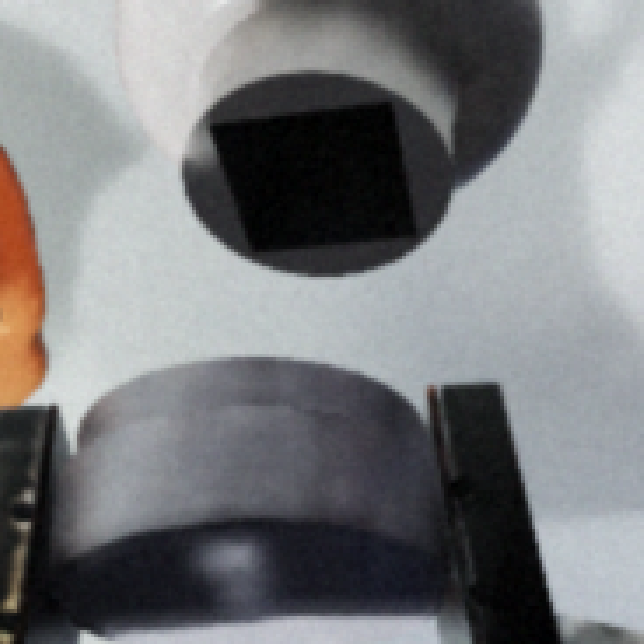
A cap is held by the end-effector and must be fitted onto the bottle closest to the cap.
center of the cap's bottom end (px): (253, 446)
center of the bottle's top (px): (317, 183)
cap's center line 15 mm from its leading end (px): (253, 586)
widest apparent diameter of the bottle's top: 271 px
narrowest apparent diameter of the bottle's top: 204 px
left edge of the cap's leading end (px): (78, 444)
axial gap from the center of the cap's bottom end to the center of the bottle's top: 30.8 mm
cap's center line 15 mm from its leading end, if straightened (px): (238, 576)
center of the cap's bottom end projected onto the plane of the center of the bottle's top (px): (276, 239)
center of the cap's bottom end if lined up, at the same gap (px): (300, 392)

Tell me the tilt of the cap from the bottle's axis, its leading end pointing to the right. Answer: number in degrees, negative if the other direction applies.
-6

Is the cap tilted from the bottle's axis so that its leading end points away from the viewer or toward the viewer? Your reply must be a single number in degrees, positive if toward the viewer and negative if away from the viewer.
8

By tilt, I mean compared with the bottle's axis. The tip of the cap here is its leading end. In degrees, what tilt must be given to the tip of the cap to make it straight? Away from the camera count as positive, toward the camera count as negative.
+8°

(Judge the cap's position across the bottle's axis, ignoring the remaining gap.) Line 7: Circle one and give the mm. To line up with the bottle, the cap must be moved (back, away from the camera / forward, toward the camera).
Forward, toward the camera, 9.9 mm

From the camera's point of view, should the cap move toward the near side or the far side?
Toward the near side.

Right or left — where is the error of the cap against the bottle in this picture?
Left

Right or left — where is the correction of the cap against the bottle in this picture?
Right
